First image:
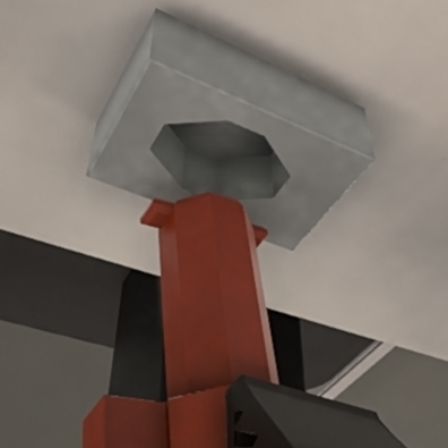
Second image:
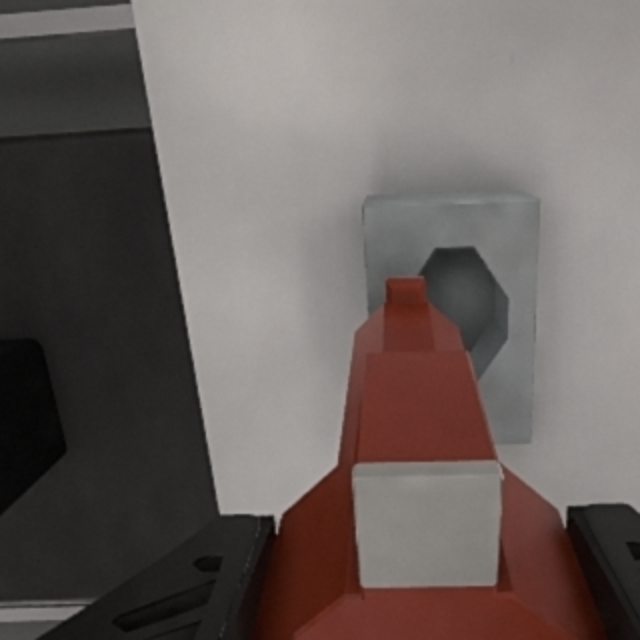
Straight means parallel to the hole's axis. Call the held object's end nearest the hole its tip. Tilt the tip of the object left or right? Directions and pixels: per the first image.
Right
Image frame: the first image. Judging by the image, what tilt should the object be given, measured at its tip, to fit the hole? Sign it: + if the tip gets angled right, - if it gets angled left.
6°
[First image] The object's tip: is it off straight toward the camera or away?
Toward, by 3°.
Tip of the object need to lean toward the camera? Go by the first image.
No
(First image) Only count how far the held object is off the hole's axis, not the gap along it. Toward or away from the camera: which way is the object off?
Away from the camera
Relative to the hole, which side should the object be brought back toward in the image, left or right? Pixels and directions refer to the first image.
Right
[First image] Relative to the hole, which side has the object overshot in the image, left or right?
Left
